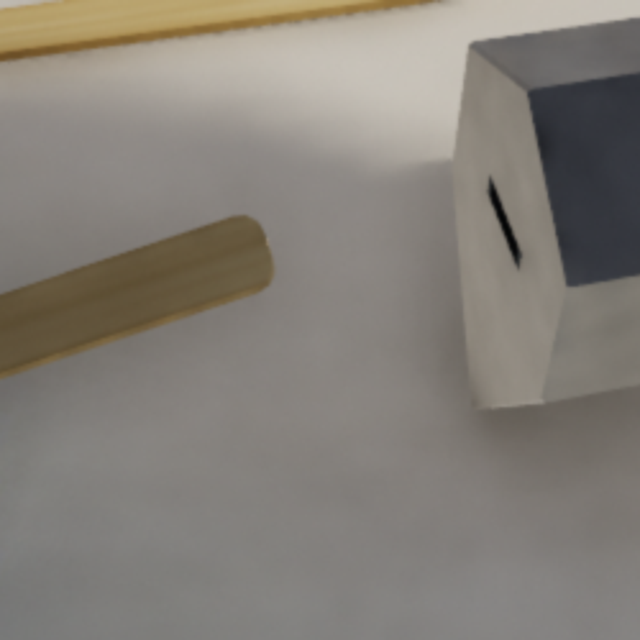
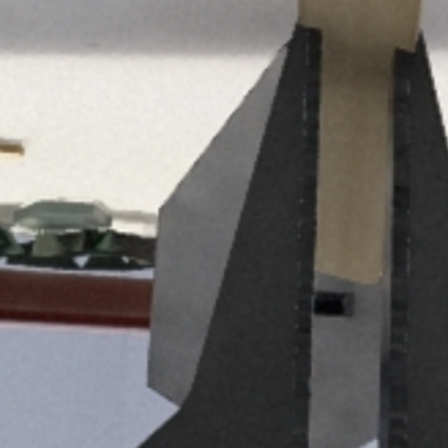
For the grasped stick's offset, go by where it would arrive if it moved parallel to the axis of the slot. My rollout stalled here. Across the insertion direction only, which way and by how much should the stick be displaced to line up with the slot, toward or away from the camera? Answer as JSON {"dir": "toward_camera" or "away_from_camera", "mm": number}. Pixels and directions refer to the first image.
{"dir": "toward_camera", "mm": 3.7}
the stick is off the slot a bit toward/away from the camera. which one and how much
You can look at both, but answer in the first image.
away, 3.7 mm
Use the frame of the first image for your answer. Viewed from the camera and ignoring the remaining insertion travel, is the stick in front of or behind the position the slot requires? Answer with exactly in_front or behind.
behind
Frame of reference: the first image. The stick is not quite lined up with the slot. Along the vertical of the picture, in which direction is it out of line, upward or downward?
Upward
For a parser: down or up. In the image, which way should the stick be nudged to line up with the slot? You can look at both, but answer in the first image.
down
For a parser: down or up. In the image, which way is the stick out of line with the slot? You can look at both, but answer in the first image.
up
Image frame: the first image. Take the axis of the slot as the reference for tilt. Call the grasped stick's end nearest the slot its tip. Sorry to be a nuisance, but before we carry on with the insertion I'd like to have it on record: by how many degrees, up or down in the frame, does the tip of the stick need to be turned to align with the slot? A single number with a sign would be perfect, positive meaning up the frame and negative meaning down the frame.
-9°
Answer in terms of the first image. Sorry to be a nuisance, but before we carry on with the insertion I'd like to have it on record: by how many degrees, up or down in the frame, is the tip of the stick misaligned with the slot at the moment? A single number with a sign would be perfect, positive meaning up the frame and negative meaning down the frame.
+9°
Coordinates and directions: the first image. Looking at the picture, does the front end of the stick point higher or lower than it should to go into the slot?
higher
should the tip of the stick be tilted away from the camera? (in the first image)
yes
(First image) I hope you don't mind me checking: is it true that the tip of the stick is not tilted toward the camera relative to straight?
No
